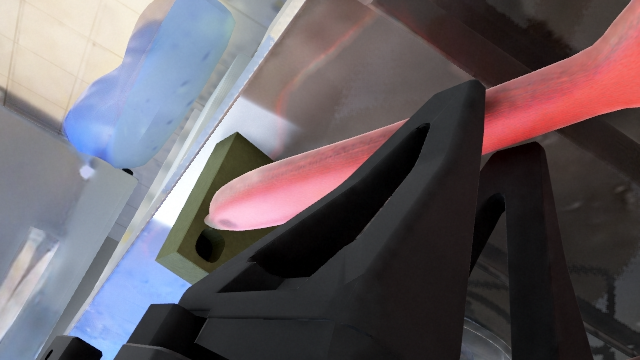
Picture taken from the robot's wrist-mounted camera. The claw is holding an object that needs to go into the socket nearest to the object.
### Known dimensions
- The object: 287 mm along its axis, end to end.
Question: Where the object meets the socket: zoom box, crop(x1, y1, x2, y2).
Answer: crop(130, 160, 280, 310)
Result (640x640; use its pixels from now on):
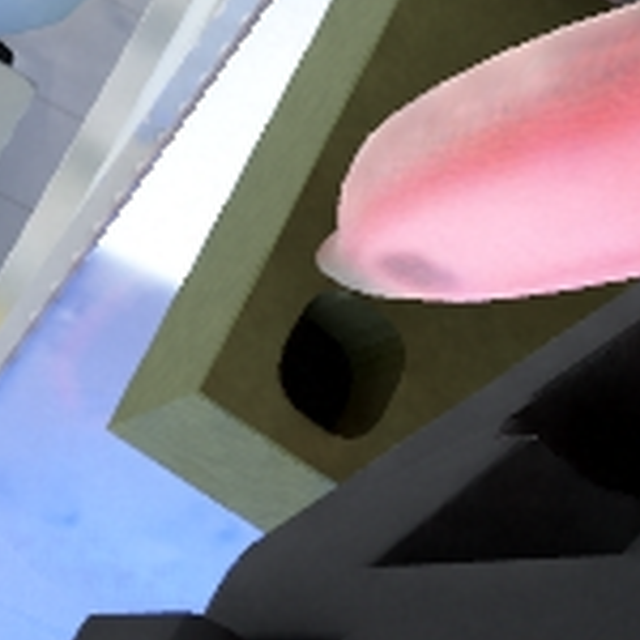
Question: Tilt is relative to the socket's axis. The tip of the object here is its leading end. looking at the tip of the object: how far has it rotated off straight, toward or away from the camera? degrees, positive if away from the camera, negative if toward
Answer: +7°
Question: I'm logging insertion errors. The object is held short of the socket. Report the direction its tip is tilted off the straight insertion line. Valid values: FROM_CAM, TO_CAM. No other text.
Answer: FROM_CAM
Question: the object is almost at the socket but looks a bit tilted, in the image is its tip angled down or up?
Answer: its tip is angled up.
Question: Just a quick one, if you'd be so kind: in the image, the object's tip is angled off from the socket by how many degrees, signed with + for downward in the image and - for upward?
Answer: -2°
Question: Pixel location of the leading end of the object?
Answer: (337, 258)
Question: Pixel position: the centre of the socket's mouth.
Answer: (343, 363)
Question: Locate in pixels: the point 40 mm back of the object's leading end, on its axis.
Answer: (534, 187)
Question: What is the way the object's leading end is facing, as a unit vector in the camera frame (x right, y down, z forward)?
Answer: [-0.58, 0.21, 0.79]
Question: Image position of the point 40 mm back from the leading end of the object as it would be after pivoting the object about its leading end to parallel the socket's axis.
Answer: (567, 156)
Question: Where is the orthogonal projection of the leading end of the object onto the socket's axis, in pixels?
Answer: (359, 357)
